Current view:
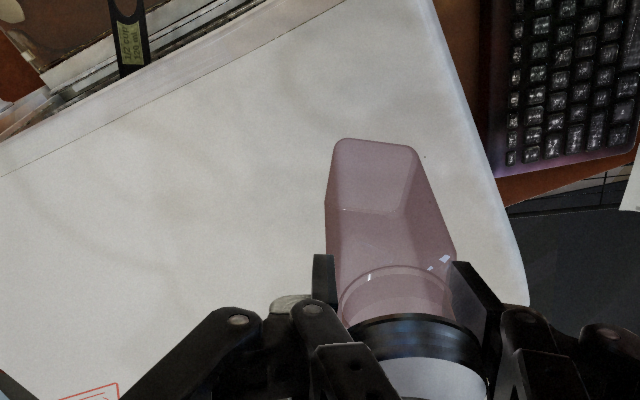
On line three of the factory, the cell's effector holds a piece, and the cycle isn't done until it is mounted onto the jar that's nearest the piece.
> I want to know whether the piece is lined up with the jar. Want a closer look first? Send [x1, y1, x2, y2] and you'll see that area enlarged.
[240, 140, 500, 400]
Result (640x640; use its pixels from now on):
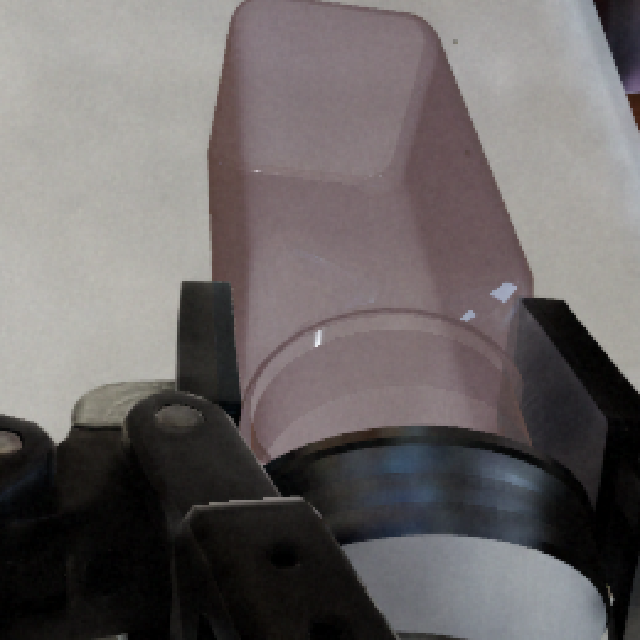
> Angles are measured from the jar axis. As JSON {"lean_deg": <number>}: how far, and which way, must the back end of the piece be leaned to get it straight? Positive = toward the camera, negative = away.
{"lean_deg": 10}
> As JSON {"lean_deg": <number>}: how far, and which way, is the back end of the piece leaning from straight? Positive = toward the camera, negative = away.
{"lean_deg": -10}
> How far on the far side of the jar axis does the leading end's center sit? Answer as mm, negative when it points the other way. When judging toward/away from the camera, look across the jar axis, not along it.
-7.8
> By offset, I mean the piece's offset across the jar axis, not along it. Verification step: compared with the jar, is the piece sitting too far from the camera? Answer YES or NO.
NO
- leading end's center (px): (401, 533)
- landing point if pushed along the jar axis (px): (389, 450)
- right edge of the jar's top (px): (542, 476)
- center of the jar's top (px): (396, 491)
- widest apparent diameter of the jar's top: 284 px
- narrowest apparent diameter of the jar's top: 195 px
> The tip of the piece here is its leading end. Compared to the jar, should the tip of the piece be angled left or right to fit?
Left.
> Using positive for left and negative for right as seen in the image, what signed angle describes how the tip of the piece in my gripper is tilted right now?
-2°
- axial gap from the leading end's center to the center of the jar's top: 13.2 mm
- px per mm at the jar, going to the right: 7.7
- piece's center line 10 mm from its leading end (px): (410, 614)
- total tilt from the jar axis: 10°
